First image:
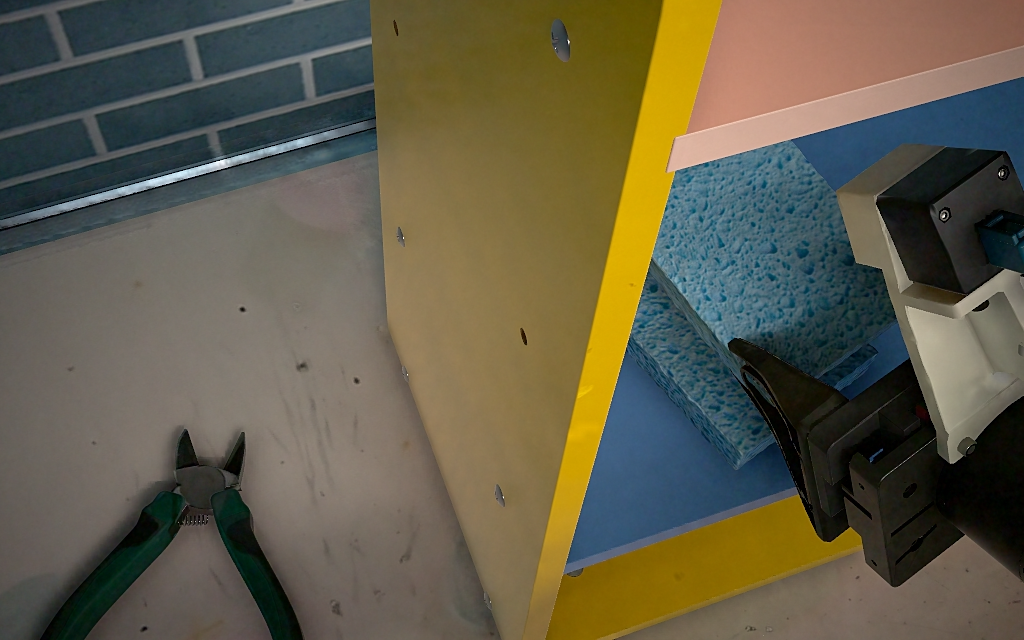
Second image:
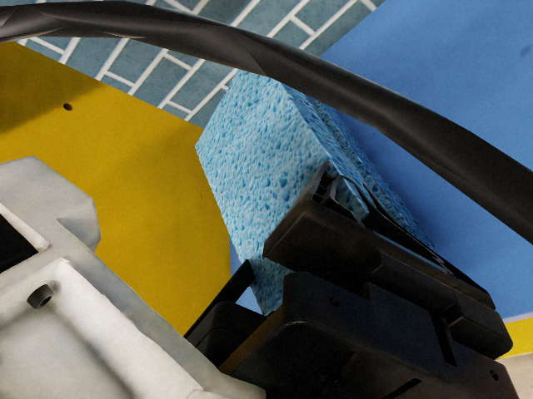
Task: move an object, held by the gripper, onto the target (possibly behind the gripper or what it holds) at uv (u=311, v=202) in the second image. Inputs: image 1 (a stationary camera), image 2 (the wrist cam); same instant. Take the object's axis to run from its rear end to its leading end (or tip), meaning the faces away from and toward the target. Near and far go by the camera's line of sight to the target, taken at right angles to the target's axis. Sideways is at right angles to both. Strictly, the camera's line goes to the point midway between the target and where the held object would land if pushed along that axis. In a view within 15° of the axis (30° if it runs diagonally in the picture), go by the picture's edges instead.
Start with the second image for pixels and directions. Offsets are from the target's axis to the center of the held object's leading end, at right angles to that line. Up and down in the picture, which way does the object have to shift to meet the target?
Down

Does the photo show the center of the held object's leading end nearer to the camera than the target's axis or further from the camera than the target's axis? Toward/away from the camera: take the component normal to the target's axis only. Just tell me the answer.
Nearer

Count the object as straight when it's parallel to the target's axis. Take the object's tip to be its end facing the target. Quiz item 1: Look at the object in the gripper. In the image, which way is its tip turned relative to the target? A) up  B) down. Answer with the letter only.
A

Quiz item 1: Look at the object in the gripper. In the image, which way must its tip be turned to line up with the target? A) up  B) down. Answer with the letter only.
B

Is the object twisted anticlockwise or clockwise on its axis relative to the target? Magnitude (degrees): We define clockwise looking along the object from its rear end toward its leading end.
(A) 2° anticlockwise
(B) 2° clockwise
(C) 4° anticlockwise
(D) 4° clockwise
B
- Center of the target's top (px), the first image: [711, 299]
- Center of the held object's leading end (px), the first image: [743, 245]
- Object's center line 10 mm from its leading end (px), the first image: [747, 235]
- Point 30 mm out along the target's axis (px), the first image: [725, 260]
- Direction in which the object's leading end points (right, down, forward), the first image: [0.00, 0.33, 0.94]
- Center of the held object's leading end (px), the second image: [279, 174]
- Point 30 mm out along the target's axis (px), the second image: [273, 187]
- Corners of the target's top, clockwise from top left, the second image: [316, 95], [419, 240], [305, 332], [244, 179]
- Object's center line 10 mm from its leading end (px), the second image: [263, 171]
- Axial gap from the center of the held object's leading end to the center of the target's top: 33.1 mm
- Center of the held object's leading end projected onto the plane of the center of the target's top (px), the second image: [321, 192]
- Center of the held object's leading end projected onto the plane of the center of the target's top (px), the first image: [726, 288]
